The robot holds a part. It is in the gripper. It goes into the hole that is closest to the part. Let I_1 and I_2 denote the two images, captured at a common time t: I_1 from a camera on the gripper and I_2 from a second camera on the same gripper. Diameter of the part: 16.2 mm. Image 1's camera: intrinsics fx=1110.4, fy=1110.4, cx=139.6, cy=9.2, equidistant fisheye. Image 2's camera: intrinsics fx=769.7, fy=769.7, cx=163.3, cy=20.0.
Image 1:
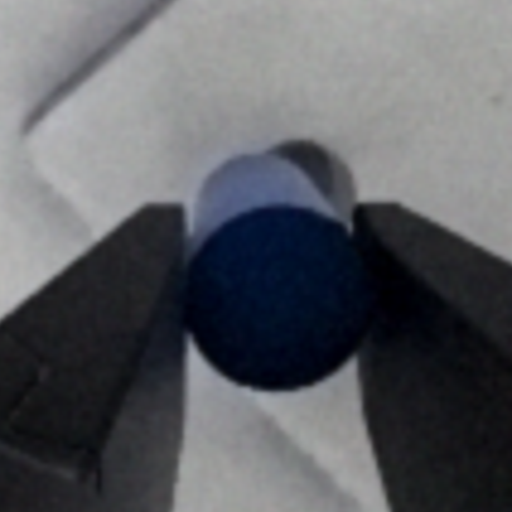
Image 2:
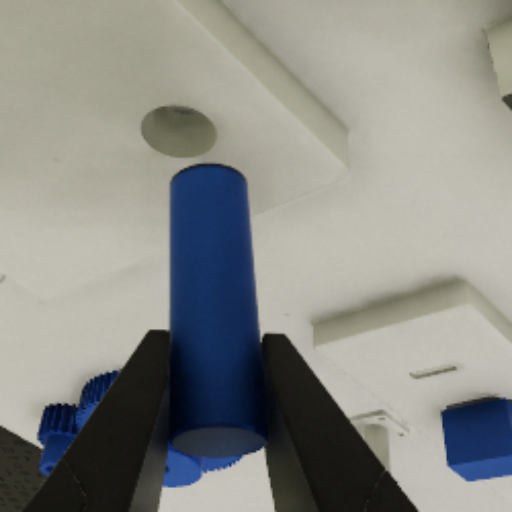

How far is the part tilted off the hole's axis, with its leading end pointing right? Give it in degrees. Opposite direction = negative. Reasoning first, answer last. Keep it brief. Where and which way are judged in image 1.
Leading end at (257, 216)
30 mm back along its center line: (268, 259)
If it were straight, that would be at (308, 283)
The difference has a component of 40.1 px left
At about 9.73 px/mm, that's 40.1 / 9.73 = 4.1 mm
Its rear end leans asin(4.1 / 30) = 8° that way, so its leading end points right
So: 8
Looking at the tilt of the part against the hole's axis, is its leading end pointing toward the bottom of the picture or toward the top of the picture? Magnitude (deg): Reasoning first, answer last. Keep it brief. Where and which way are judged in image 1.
Leading end at (257, 216)
30 mm back along its center line: (268, 259)
If it were straight, that would be at (308, 283)
The difference has a component of 24.5 px toward the top of the picture
At about 9.48 px/mm, that's 24.5 / 9.48 = 2.6 mm
Its rear end leans asin(2.6 / 30) = 5° that way, so its leading end points toward the bottom of the picture
So: down, 5°
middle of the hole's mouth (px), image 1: (297, 200)
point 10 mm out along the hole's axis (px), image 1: (313, 217)
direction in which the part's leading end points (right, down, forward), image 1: [0.07, 0.04, 1.00]
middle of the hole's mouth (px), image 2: (178, 133)
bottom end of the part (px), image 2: (208, 184)
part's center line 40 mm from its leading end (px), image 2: (216, 384)
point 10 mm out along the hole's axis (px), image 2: (172, 168)
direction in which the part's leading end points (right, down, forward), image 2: [0.01, -0.70, 0.71]
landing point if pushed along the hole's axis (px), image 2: (214, 139)
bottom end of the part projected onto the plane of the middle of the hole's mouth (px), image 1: (241, 196)
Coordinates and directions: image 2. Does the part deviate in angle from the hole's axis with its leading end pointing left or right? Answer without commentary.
left
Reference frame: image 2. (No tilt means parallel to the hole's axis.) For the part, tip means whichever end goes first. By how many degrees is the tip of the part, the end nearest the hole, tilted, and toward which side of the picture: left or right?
8° to the left
